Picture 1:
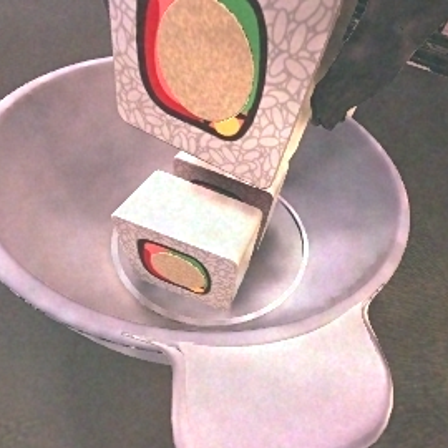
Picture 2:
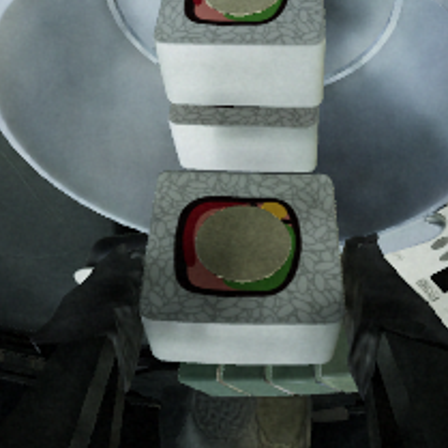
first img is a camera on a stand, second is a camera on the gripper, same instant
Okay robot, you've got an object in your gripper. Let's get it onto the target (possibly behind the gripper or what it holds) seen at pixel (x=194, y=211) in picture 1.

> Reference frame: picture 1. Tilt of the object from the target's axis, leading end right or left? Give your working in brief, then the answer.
Leading end at (220, 176)
30 mm back along its center line: (242, 75)
If it were straight, that would be at (228, 76)
The difference has a component of 14.7 px right
At about 4.29 px/mm, that's 14.7 / 4.29 = 3.4 mm
Its tail end leans asin(3.4 / 30) = 7° that way, so its leading end points left
Answer: left
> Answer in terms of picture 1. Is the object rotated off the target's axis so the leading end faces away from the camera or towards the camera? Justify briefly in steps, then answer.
If it were straight, the object would be seen about 50° from end-on
It's seen about 56° from end-on
Its tail end leans 56 - 50 = 6° away from the camera, so its leading end points towards the camera
Answer: towards
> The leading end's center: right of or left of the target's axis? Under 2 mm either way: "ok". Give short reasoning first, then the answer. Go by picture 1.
Leading end at (220, 176), target at (194, 211)
Gap along the axis ≈ 2.1 mm
Pushed straight on, it lands at (220, 181)
Its miss has a component of 24.9 px right
Scale that way ≈ 3.35 px/mm
Offset = 24.9 / 3.35 = 7.4 mm
Answer: right
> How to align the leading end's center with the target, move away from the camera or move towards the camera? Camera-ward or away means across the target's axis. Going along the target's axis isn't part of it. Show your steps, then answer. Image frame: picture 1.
Picture 1: leading end at (220, 176), target at (194, 211)
Picture 2: leading end at (244, 121), target at (245, 150)
Let g be the gap along the axis, d the offset away from picture 1's camera, and s the offset to the right in picture 1
s ≈ 7.4 mm
In picture 1 it looks 11.3 mm out along the axis: 0.67 g + 0.74 d - 0.05 s = 11.3
In picture 2 it looks -6.9 mm out along the axis: 0.84 g - 0.47 d - 0.28 s = -6.9
Solving: g = 2.0 mm, d = 13.9 mm
Answer: towards
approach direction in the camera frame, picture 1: [-0.22, 0.59, 0.77]
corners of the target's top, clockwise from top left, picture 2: (170, 124), (315, 127), (315, 173), (183, 169)
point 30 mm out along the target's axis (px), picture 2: (235, 255)
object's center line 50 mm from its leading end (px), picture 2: (239, 312)
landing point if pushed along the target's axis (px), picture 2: (245, 114)
